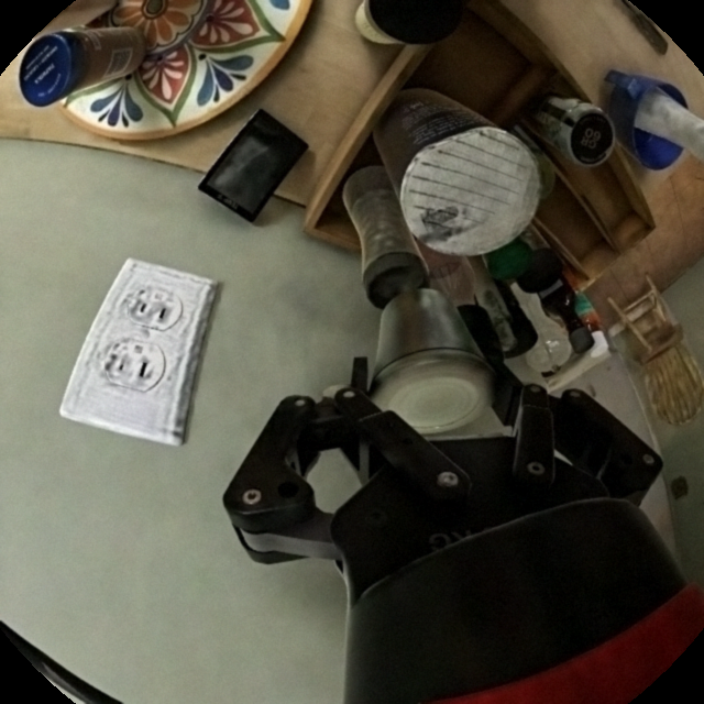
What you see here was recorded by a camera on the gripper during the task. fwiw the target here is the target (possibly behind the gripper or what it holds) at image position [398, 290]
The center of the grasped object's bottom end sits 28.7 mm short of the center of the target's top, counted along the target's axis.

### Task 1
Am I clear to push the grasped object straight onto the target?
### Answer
Not yet. Swing the grasped object's tail end 2.0° right and 9.5° away from the camera, pivoting on its leading end. Shift the grasped object 8.8 mm left. Then guide it straight on.
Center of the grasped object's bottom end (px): (419, 320)
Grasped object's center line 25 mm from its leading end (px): (425, 350)
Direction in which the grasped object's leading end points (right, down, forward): [0.03, -0.74, 0.68]
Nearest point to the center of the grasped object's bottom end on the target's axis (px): (405, 323)
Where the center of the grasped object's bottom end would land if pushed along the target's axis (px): (411, 287)
